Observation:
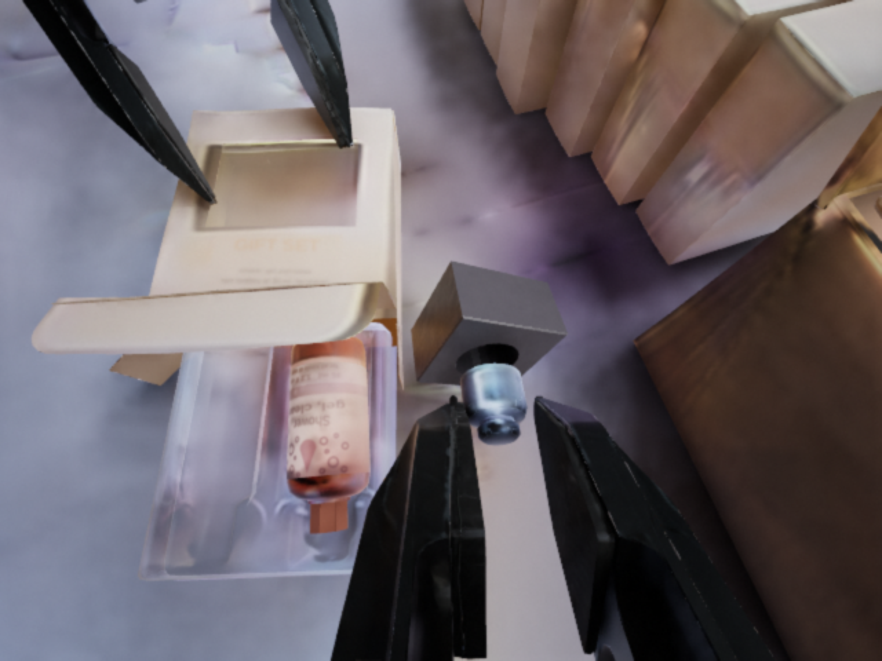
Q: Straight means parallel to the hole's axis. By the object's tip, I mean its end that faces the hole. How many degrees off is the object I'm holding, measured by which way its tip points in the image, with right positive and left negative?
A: 4°

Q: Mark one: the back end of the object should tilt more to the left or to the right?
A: right

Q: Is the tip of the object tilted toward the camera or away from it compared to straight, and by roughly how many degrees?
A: Away from the camera, 3°
